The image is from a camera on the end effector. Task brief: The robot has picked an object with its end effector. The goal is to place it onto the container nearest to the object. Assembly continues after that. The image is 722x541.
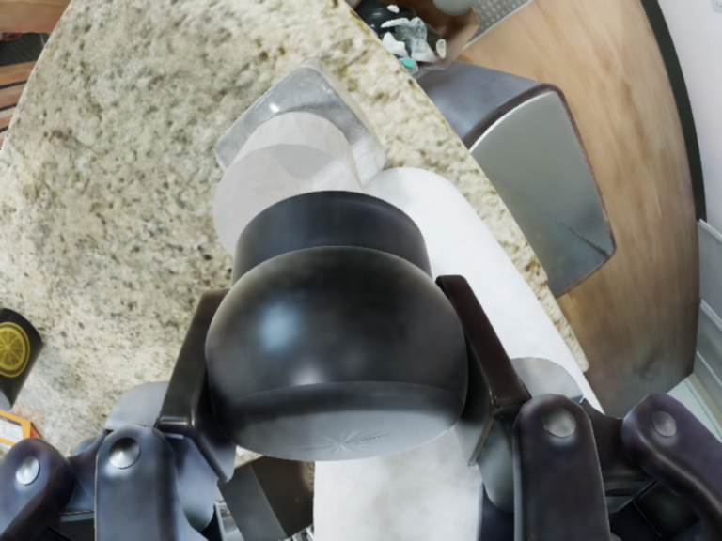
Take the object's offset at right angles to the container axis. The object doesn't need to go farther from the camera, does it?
No, it doesn't.
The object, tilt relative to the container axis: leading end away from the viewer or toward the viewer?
toward
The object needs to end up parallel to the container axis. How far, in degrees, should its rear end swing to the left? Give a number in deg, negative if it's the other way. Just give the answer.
+1.1
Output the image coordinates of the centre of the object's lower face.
(330, 266)
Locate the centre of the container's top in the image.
(288, 219)
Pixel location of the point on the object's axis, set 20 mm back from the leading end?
(334, 337)
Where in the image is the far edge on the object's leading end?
(325, 318)
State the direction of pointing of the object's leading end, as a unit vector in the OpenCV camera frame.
[-0.09, -0.76, 0.64]
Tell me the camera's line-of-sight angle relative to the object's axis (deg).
49.2
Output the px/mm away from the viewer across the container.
3.3
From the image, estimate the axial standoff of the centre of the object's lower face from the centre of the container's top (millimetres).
12.4
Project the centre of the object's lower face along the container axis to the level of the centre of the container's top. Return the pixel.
(329, 240)
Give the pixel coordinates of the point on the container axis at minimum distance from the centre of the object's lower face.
(285, 243)
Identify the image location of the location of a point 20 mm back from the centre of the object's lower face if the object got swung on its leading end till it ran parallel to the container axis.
(334, 322)
